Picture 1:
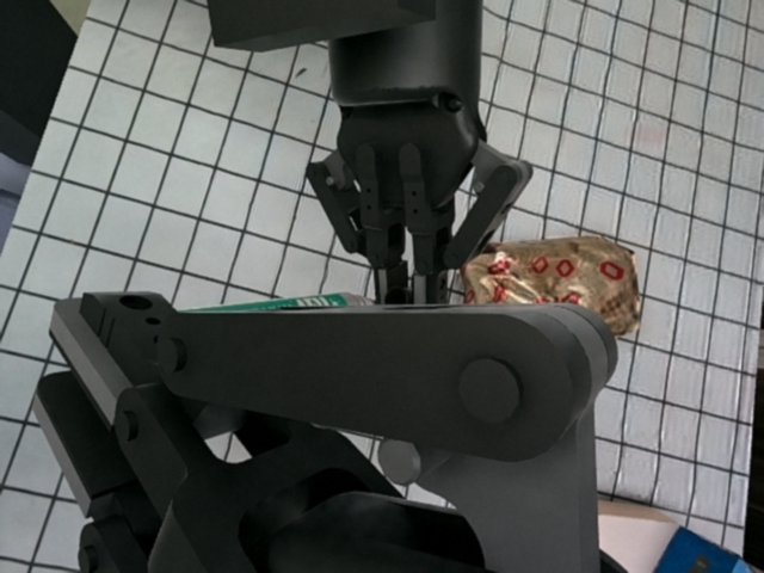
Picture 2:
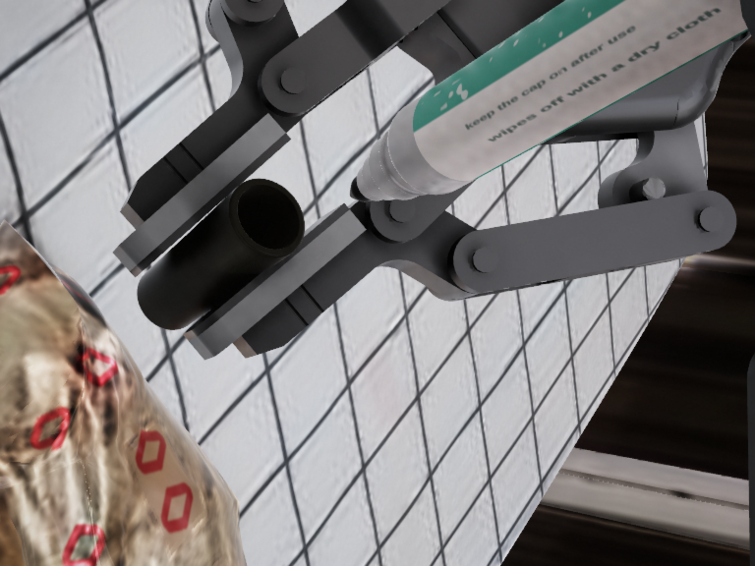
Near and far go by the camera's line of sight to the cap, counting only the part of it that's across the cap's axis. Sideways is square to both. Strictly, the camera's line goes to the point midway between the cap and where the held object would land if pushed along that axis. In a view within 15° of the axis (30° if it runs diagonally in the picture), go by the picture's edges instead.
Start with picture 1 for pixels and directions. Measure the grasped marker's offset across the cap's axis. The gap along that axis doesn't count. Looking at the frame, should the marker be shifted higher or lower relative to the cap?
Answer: Higher

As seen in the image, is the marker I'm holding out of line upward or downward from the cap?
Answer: downward

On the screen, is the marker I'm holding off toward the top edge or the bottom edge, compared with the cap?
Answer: bottom

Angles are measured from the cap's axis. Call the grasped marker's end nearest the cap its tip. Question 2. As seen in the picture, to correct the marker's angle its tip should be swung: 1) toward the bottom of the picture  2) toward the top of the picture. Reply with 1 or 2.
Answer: 1

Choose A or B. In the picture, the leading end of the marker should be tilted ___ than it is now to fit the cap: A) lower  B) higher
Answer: A

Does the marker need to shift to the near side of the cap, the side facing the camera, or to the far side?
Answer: far

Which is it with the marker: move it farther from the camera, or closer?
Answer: Move it farther from the camera, 6.0 mm.

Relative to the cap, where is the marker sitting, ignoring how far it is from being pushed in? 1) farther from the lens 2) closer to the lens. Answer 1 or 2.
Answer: 2
